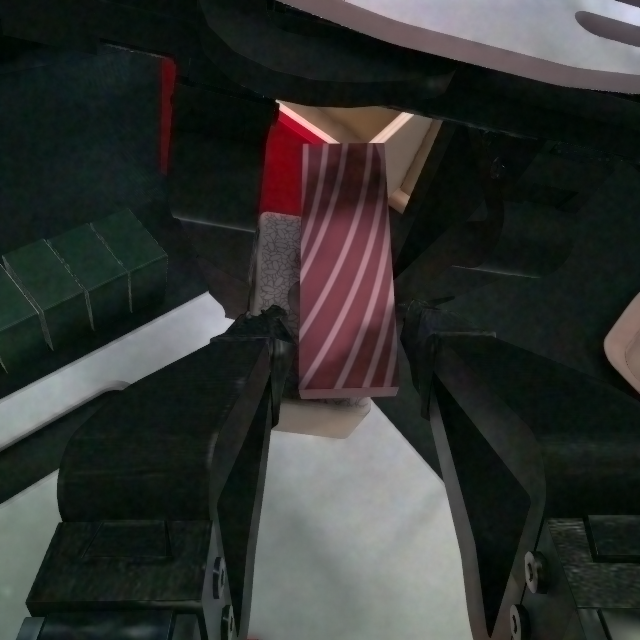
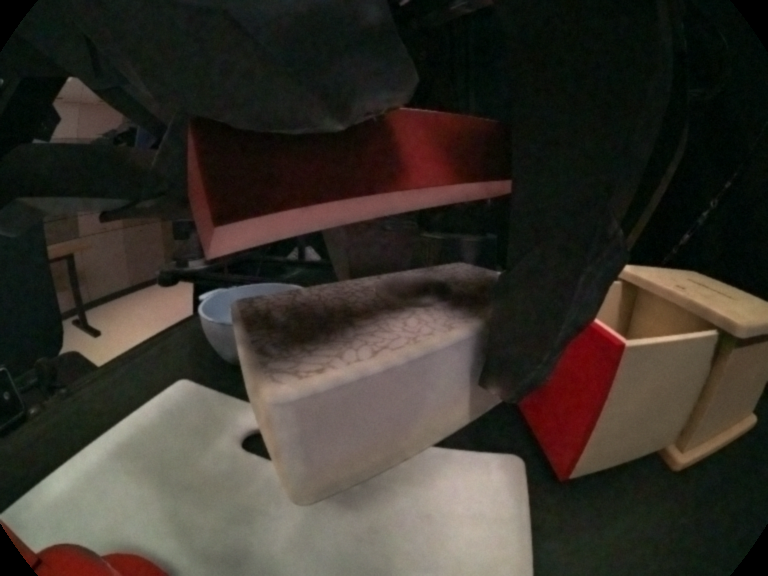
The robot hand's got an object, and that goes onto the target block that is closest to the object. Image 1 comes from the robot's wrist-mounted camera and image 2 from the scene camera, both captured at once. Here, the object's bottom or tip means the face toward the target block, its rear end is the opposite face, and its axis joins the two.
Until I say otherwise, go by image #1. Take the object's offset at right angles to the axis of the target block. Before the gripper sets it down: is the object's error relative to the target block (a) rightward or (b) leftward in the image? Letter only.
a
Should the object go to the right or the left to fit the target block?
It should go to the left.
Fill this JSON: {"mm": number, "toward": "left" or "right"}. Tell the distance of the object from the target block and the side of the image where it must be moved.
{"mm": 5.6, "toward": "left"}
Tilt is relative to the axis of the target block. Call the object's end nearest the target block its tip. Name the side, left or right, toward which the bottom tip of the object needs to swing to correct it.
left
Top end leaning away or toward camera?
toward
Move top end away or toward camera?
away
